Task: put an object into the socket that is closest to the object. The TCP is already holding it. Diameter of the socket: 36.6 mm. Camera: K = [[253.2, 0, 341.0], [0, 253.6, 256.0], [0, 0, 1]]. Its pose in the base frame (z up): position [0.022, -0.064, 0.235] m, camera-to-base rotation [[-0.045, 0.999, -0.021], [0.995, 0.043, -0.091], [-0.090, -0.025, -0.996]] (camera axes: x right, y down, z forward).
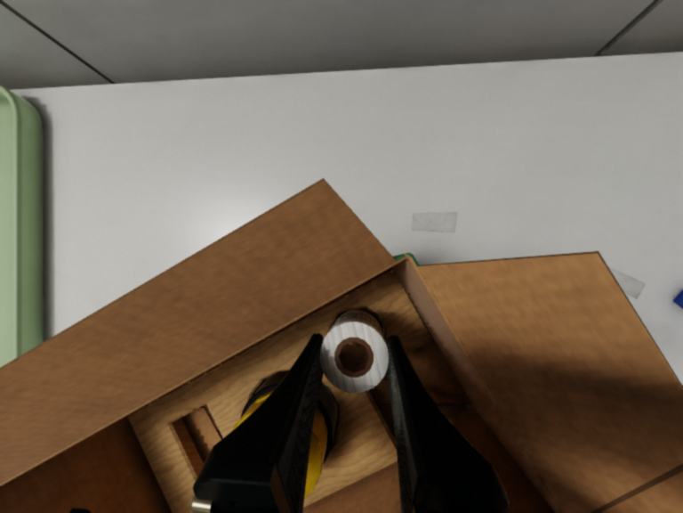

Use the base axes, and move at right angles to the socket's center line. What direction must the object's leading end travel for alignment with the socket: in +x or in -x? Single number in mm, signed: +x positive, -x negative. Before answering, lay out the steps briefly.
Move right ≈ 0.4 mm, along [0.06, 1.00, 0.00]
Move away from the camera ≈ 0.3 mm, along [1.00, -0.06, 0.00]
x: 0.4 × 0.06 + 0.3 × 1.0 = 0.3 mm
Answer: 0.3
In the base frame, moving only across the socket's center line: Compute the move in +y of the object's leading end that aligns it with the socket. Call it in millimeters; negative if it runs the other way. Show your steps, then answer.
Move right ≈ 0.4 mm, along [0.06, 1.00, 0.00]
Move away from the camera ≈ 0.3 mm, along [1.00, -0.06, 0.00]
y: 0.4 × 1.0 + 0.3 × -0.06 = 0.4 mm
Answer: 0.4
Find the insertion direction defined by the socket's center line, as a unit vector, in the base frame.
[0.00, 0.00, -1.00]
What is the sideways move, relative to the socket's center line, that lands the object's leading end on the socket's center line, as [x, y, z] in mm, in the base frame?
[0.3, 0.4, 0.0]
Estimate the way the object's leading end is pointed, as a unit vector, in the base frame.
[0.06, 0.00, -1.00]
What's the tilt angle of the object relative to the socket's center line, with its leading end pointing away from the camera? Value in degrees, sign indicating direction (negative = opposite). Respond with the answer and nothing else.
4
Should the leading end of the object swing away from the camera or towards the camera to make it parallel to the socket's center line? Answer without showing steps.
towards
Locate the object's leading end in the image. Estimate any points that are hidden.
(356, 336)
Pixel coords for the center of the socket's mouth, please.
(357, 335)
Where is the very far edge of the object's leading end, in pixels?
(354, 362)
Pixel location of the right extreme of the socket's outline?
(386, 338)
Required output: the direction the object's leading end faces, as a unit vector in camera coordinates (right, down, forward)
[0.09, 0.09, 0.99]
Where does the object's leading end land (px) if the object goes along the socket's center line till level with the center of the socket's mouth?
(356, 334)
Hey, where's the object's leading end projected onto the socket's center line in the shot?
(357, 336)
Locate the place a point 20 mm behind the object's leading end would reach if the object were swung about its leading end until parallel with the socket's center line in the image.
(355, 345)
